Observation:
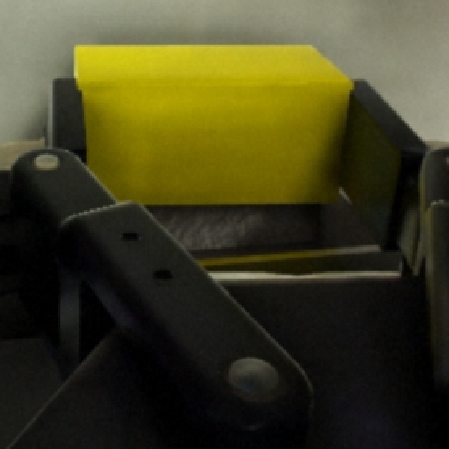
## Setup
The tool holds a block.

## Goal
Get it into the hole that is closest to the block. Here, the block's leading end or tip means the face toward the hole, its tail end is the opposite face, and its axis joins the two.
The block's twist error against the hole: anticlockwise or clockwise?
The twist error is clockwise.
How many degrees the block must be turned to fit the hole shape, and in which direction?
7° counterclockwise
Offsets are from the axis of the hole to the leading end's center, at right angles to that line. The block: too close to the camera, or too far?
Too far
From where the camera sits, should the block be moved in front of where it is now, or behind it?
in front
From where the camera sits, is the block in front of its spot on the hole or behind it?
behind
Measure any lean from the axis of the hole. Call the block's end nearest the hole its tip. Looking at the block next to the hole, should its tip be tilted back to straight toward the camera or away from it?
Its tip should be tilted back toward the camera.
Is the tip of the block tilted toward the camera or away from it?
away
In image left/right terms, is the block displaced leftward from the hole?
Yes
